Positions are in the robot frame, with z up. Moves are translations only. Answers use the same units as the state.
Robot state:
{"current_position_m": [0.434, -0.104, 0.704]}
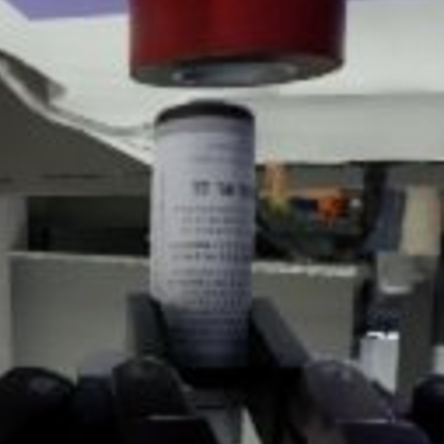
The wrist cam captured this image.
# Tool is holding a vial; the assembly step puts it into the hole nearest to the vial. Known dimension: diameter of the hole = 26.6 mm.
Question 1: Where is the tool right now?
[0.434, -0.104, 0.704]

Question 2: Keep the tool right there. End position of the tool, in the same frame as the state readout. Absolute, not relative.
[0.434, -0.104, 0.704]
